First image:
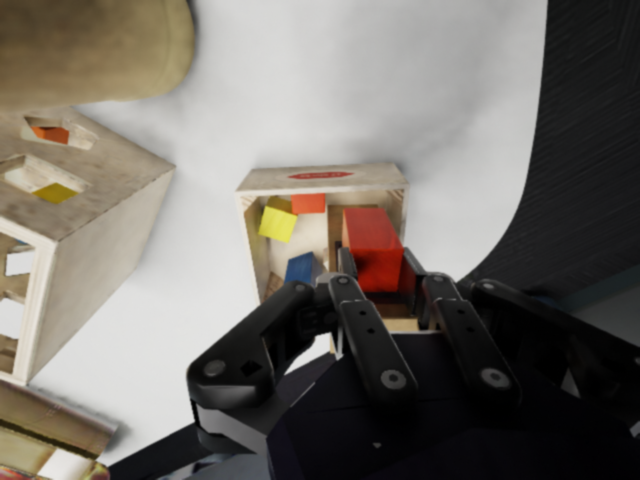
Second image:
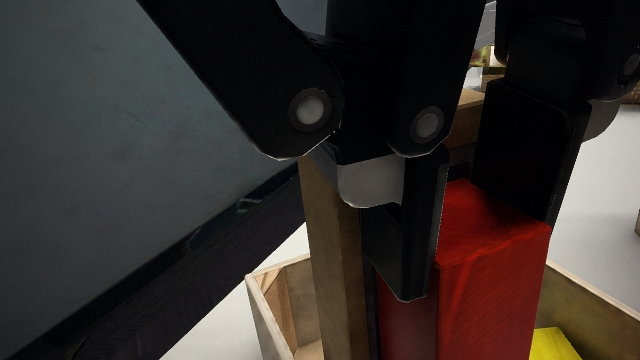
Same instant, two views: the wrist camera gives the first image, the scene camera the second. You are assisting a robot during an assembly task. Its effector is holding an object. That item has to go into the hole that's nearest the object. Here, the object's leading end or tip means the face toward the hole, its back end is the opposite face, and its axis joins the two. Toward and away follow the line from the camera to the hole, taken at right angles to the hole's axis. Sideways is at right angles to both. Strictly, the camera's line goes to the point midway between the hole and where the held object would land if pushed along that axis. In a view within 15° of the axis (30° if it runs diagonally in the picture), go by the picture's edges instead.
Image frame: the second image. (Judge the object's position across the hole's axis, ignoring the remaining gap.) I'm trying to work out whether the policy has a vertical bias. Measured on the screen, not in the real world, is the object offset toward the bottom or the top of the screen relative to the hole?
Bottom

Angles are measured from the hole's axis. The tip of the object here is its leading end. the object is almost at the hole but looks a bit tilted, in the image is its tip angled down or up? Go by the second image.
its tip is angled up.

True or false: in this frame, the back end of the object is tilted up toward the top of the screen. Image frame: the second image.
False

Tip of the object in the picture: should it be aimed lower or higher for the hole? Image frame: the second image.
lower
